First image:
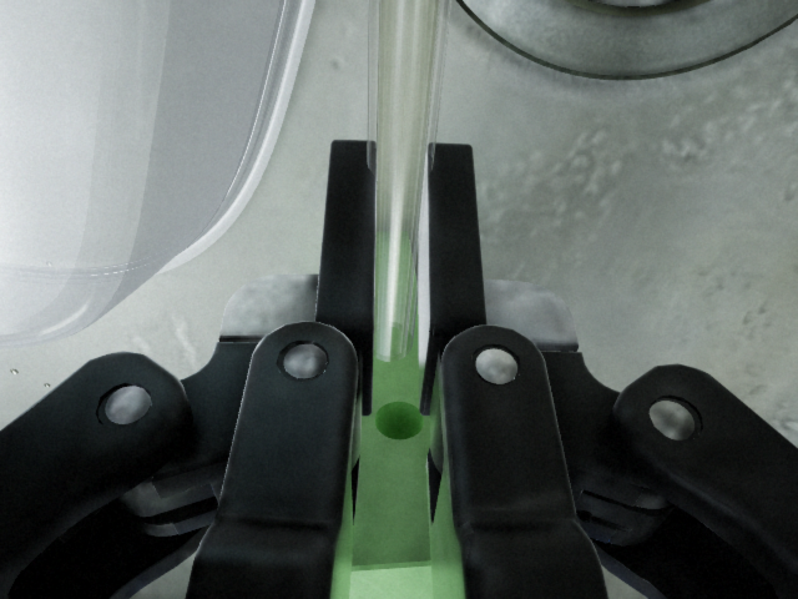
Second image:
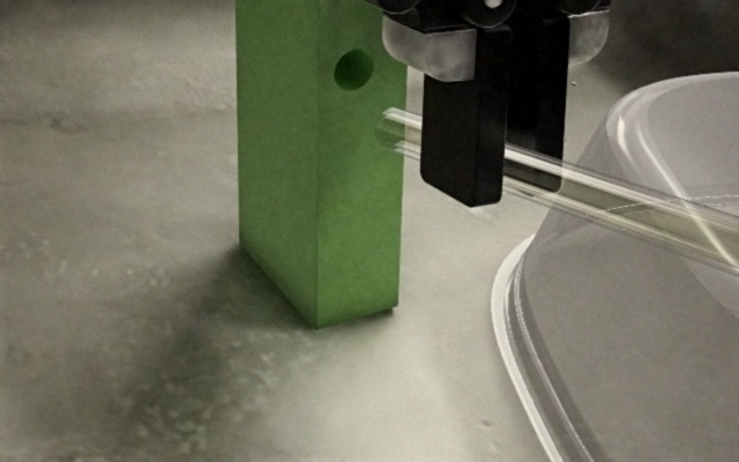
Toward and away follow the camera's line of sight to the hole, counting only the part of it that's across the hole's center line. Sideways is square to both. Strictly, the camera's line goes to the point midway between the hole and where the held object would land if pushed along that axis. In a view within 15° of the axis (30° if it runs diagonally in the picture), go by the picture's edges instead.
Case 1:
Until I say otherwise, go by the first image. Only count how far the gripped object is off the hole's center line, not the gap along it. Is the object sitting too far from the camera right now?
Yes

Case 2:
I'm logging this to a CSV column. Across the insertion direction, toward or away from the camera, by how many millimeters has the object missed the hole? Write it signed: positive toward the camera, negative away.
-8.1

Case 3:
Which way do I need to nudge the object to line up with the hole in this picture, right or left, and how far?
Right, 2.9 mm

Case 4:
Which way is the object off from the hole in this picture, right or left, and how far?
Left, 2.9 mm

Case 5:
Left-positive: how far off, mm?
2.9 mm

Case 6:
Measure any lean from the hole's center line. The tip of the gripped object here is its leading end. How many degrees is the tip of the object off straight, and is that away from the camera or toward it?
15°, away from the camera

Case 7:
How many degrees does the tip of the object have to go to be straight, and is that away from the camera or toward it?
15°, toward the camera
